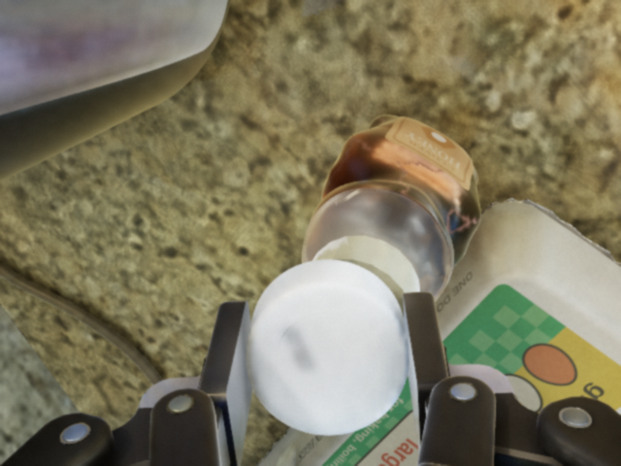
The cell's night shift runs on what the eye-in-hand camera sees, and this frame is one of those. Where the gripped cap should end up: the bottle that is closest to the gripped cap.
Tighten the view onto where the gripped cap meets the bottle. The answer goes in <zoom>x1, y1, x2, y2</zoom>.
<zoom>200, 210, 440, 450</zoom>
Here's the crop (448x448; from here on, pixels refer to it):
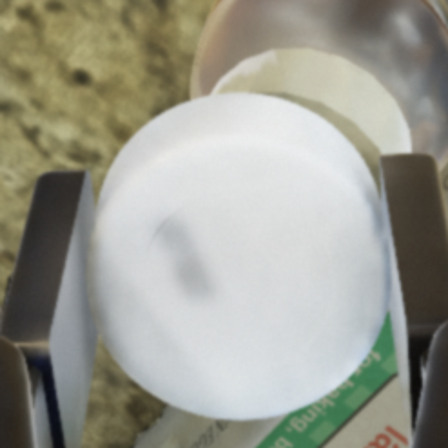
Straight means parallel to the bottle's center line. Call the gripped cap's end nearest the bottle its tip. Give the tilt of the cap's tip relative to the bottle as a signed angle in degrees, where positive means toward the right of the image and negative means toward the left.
-9°
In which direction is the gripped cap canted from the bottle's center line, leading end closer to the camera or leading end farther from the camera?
farther
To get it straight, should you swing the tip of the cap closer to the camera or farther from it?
closer
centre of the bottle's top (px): (282, 195)
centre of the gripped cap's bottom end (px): (238, 230)
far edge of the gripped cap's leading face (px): (189, 354)
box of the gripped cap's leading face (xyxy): [96, 92, 382, 362]
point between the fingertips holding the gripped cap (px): (238, 218)
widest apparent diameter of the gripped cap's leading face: 288 px
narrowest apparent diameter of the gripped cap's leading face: 269 px
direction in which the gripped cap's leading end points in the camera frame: [0.04, -0.20, 0.98]
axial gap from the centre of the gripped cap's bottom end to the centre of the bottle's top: 13.7 mm
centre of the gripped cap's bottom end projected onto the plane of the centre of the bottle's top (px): (262, 183)
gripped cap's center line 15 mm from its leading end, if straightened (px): (209, 291)
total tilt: 19°
